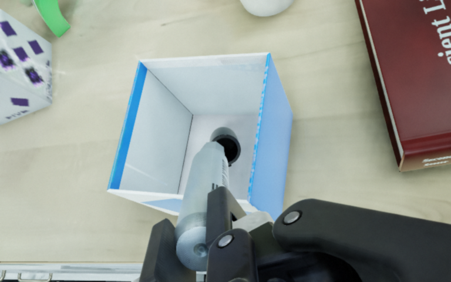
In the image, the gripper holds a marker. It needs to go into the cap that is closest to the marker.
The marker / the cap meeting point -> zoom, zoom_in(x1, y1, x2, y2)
zoom_in(160, 100, 260, 200)
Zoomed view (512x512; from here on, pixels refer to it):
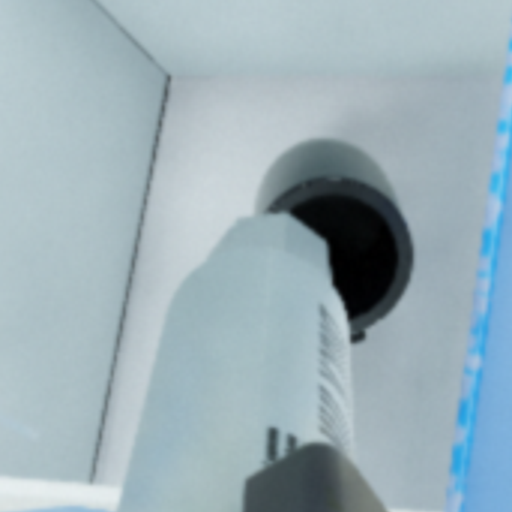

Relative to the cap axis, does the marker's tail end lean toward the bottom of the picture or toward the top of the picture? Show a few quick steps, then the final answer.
Leading end at (270, 273)
50 mm back along its center line: (255, 415)
If it were straight, that would be at (271, 397)
The difference has a component of 18.5 px toward the bottom of the picture
At about 9.48 px/mm, that's 18.5 / 9.48 = 2.0 mm
Its tail end leans asin(2.0 / 50) = 2° that way, so its leading end points toward the top of the picture
Answer: down

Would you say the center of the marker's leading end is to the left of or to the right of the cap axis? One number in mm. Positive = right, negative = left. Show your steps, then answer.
Leading end at (270, 273), cap at (332, 258)
Gap along the axis ≈ 17.0 mm
Pushed straight in, it lands at (269, 241)
Its miss has a component of 62.8 px left
Scale that way ≈ 7.4 px/mm
Offset = 62.8 / 7.4 = 8.5 mm
Answer: -8.5

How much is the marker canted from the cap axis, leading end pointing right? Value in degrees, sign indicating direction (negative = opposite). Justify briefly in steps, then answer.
Leading end at (270, 273)
50 mm back along its center line: (255, 415)
If it were straight, that would be at (271, 397)
The difference has a component of 16.1 px left
At about 9.88 px/mm, that's 16.1 / 9.88 = 1.6 mm
Its tail end leans asin(1.6 / 50) = 2° that way, so its leading end points right
Answer: 2

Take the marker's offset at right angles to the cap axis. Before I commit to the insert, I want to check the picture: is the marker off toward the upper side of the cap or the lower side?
It's off toward the upper side in the picture.

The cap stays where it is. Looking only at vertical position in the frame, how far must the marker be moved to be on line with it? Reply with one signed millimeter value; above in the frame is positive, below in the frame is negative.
-2.4 mm
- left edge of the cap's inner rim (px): (266, 259)
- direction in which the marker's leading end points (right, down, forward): [0.00, -0.26, 0.97]
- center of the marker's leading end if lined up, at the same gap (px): (337, 291)
